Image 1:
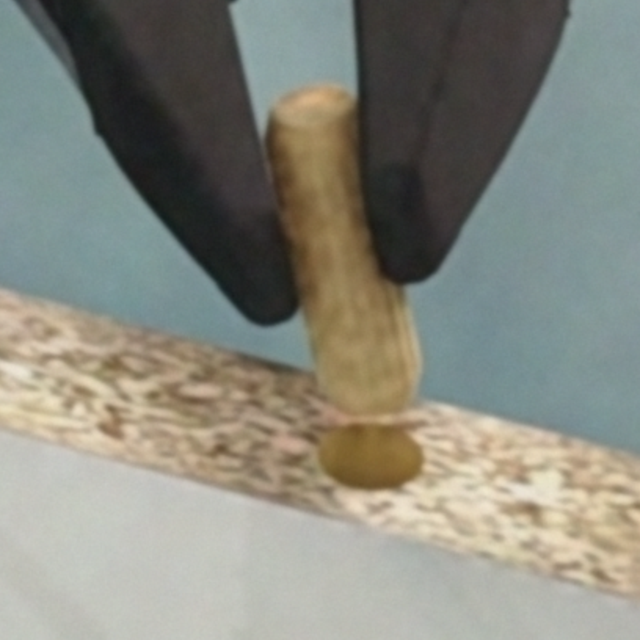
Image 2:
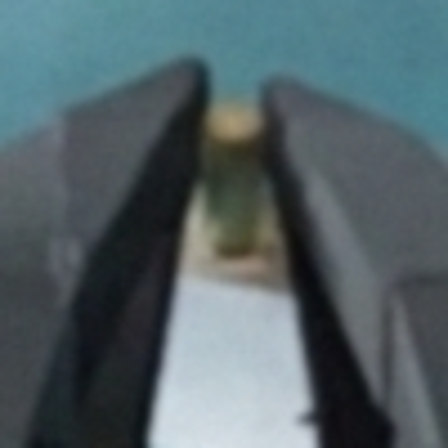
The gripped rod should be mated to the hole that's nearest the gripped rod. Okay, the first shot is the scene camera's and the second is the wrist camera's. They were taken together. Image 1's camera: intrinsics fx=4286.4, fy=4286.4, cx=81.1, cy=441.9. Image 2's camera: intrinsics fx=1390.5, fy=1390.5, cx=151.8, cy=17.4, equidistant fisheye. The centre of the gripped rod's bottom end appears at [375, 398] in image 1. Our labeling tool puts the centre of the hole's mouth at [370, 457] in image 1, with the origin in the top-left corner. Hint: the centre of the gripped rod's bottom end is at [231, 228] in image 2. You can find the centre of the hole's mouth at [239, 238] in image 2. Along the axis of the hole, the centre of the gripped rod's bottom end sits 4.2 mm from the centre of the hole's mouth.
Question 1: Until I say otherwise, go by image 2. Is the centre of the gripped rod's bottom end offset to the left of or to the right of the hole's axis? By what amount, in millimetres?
Left, 0.6 mm
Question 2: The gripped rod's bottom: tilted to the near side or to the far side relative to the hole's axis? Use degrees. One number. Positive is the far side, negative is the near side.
14
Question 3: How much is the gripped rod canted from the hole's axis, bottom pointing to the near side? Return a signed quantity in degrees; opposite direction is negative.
-14
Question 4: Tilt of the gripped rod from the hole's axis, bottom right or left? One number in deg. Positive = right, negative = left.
-11
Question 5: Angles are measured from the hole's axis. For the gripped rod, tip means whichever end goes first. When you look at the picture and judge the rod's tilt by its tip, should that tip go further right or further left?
The tip should go further right.
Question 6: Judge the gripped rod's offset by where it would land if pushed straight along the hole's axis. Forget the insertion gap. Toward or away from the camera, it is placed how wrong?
Too much toward the camera
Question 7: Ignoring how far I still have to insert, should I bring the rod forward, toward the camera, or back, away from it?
I should bring it back.
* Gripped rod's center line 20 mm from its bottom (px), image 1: [323, 162]
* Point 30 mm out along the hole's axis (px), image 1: [401, 134]
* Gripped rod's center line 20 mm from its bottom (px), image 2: [234, 141]
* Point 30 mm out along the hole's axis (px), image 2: [181, 75]
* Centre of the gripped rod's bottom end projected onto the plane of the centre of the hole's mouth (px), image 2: [238, 248]
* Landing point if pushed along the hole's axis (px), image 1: [371, 441]
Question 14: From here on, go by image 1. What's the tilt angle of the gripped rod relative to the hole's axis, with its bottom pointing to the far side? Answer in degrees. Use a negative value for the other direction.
-9
